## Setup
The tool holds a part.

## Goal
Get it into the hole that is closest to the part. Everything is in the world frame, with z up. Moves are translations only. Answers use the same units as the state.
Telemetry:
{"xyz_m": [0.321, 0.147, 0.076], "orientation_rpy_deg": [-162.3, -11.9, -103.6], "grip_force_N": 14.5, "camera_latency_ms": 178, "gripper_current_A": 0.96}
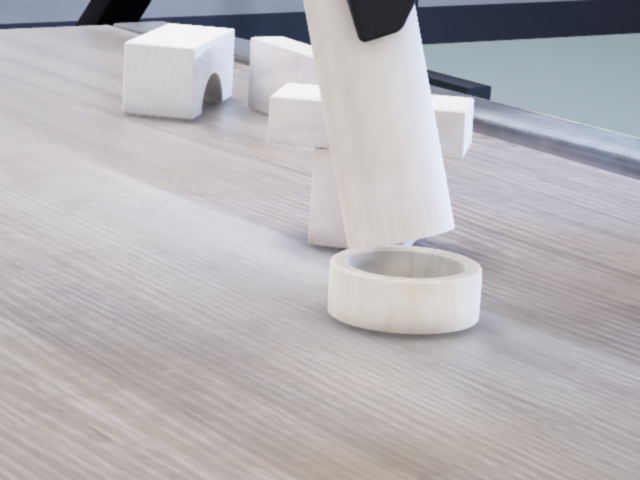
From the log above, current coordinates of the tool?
[0.321, 0.147, 0.076]
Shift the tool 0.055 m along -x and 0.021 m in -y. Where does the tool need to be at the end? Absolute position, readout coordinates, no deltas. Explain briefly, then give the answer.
Now at [0.321, 0.147, 0.076]
Move by [-0.055, -0.021, 0.000]
x: 0.321 - 0.055 = 0.266
y: 0.147 - 0.021 = 0.126
z: 0.076 + 0.000 = 0.076
=> [0.266, 0.126, 0.076]
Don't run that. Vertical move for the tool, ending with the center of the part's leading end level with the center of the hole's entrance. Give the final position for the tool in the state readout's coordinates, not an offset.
[0.321, 0.147, 0.069]
